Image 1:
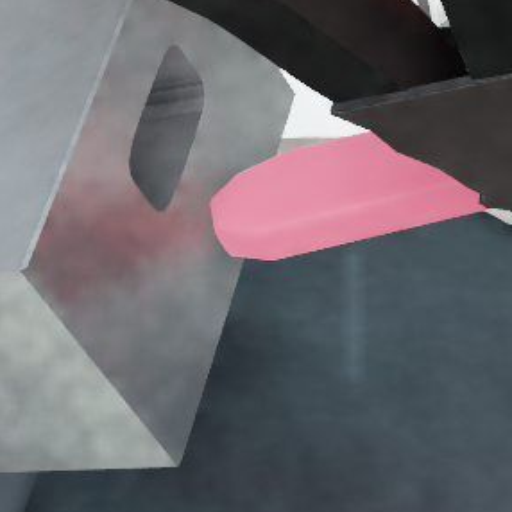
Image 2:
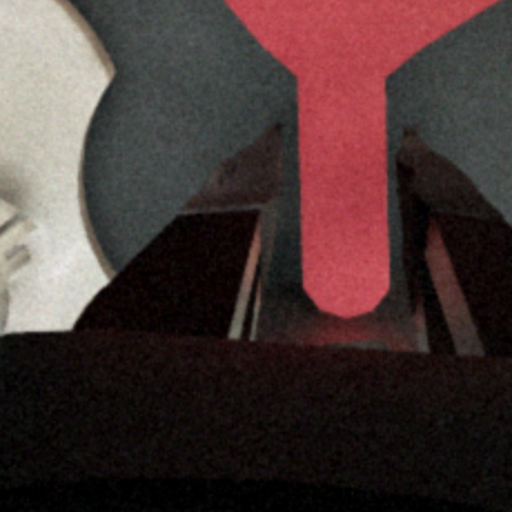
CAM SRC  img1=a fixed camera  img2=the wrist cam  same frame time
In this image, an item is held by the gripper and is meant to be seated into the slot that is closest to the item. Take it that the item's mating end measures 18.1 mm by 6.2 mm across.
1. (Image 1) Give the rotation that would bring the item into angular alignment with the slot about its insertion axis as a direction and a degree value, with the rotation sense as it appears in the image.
anticlockwise 9 deg
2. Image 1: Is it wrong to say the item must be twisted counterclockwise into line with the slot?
No
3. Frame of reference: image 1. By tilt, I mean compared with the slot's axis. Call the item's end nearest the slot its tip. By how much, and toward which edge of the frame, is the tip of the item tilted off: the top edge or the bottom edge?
3° toward the bottom edge
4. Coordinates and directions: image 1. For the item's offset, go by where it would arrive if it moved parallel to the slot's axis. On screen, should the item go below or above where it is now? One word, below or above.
above
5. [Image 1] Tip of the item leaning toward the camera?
No
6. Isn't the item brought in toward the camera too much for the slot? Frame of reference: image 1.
No
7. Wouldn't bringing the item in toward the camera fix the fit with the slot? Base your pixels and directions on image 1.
Yes
